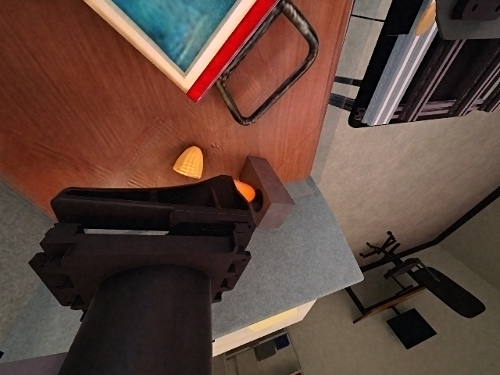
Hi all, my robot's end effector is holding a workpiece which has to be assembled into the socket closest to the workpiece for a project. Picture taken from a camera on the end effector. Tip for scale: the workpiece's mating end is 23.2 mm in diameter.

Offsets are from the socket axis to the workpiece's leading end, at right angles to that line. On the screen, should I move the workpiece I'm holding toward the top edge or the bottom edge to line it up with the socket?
bottom
